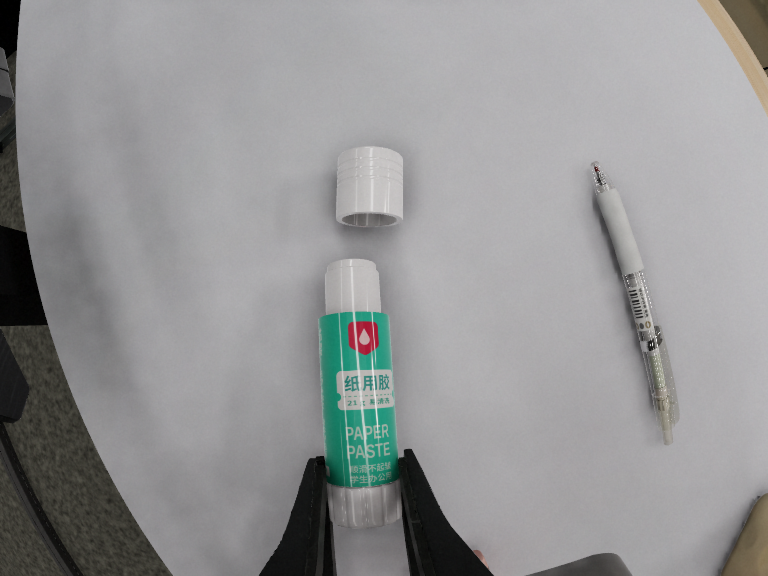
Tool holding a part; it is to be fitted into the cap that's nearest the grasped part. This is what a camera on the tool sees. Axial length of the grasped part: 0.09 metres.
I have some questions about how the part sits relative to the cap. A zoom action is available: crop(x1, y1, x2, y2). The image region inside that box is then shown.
crop(220, 120, 550, 450)
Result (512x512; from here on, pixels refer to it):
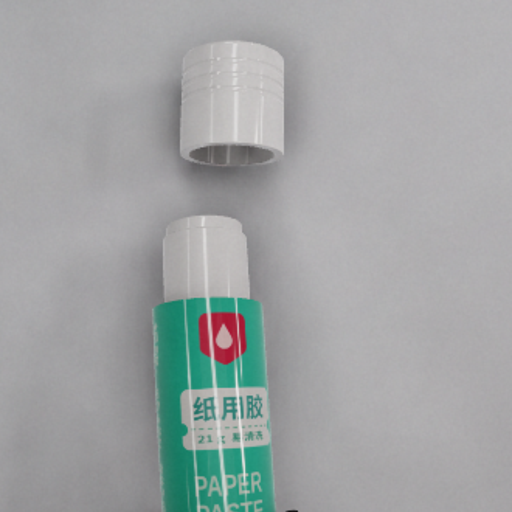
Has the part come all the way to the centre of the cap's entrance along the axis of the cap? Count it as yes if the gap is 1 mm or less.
No
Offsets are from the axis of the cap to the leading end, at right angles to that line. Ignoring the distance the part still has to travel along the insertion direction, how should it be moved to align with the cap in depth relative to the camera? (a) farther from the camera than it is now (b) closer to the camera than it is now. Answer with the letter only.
a
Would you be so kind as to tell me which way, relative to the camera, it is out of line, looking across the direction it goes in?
Toward the camera
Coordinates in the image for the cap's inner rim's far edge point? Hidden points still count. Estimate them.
(230, 164)
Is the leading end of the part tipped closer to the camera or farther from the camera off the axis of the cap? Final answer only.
Farther
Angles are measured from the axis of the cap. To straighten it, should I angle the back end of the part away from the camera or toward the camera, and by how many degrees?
Away from the camera, 11 degrees
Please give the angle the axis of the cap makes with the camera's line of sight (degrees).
77
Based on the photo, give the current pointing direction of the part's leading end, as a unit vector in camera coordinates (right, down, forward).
[-0.06, -0.96, 0.26]
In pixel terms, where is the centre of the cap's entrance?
(231, 155)
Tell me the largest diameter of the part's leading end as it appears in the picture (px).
75
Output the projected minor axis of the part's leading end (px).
24
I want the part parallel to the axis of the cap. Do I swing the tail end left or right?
Left
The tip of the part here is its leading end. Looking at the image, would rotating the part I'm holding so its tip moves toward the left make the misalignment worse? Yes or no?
Yes
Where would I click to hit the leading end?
(204, 227)
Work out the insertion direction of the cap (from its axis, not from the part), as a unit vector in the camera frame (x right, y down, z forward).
[0.01, -1.00, 0.06]
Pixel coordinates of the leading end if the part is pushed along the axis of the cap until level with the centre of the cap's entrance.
(205, 152)
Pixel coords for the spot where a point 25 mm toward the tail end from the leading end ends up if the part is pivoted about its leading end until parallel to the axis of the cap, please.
(202, 334)
